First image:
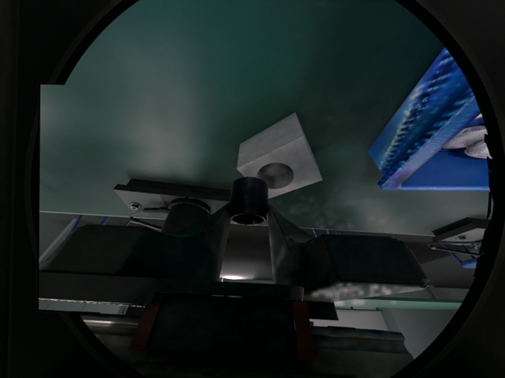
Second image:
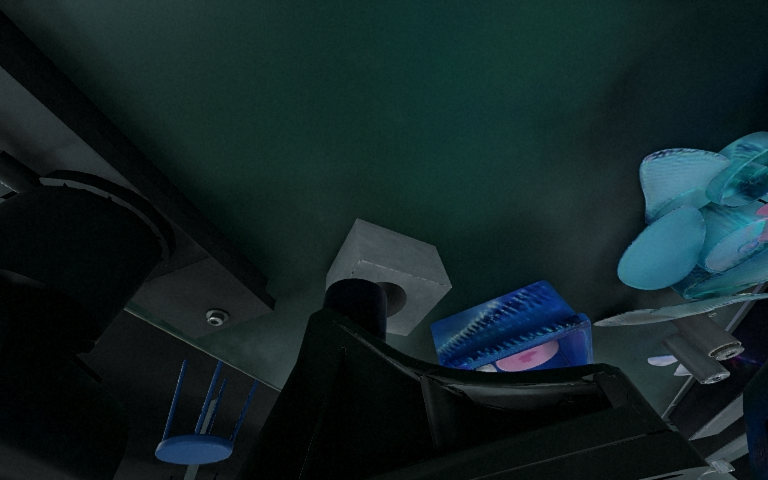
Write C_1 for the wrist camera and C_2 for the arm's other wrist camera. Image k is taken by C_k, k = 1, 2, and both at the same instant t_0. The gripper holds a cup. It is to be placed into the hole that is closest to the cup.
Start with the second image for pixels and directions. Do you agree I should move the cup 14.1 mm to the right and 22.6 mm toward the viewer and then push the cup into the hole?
No. That move goes the wrong way. Swing the cup's back end 8.9° to the right and 4.5° toward the viewer, pivoting on its leading end. Shift the cup 14.1 mm to the right and 22.6 mm away from the viewer. Then slide it straight in.
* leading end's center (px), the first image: (250,186)
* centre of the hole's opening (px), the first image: (275,177)
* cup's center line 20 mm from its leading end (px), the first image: (249,204)
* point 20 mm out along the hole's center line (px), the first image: (276,191)
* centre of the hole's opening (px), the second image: (378,302)
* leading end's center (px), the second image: (356,297)
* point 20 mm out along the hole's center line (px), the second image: (382,327)
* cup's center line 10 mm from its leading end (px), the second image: (354,311)
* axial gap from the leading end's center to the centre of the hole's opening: 12.5 mm
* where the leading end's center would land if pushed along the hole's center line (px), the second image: (355,281)
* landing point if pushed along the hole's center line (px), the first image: (250,177)
